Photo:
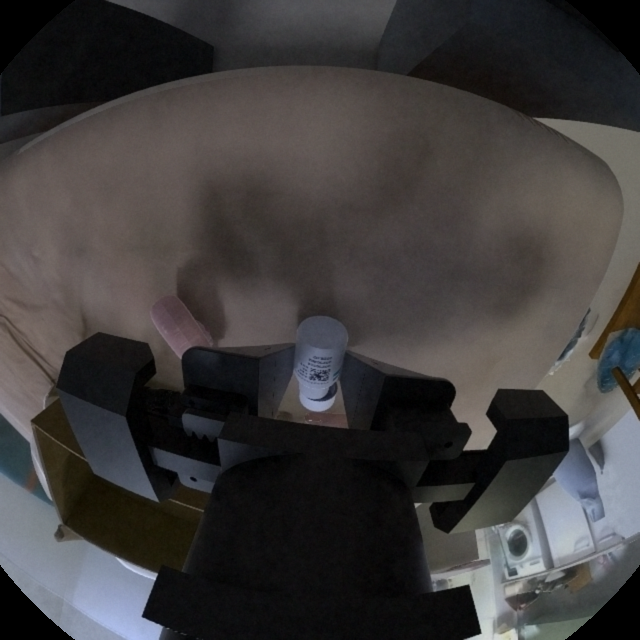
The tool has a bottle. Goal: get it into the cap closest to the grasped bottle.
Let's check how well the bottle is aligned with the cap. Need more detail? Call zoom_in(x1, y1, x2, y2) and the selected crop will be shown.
zoom_in(270, 300, 390, 420)
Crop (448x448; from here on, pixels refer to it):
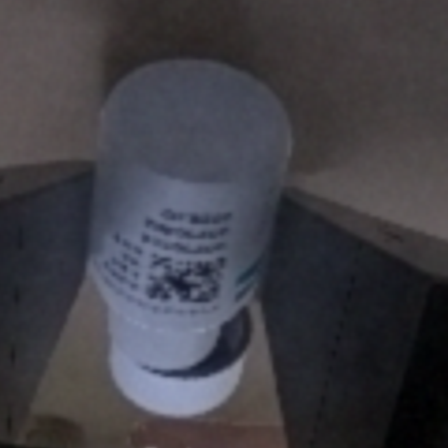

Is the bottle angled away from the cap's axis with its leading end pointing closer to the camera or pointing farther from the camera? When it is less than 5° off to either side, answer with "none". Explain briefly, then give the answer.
If it were straight, the bottle would be seen about 38° from end-on
It's seen about 37° from end-on
Its rear end leans 38 - 37 = 1° closer to the camera, so its leading end points farther from the camera
Answer: none

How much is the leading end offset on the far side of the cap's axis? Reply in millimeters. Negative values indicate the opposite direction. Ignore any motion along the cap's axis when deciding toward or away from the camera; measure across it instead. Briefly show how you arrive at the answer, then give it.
Leading end at (163, 324), cap at (181, 321)
Gap along the axis ≈ 1.0 mm
Pushed straight in, it lands at (163, 328)
Its miss has a component of 9.6 px closer to the camera
Scale that way ≈ 4.52 px/mm
Offset = 9.6 / 4.52 = 2.1 mm
Answer: -2.1
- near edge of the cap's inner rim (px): (175, 370)
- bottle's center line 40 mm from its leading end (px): (191, 157)
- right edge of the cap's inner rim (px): (242, 329)
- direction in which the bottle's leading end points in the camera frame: [-0.12, 0.77, 0.63]
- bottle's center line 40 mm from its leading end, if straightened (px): (186, 152)
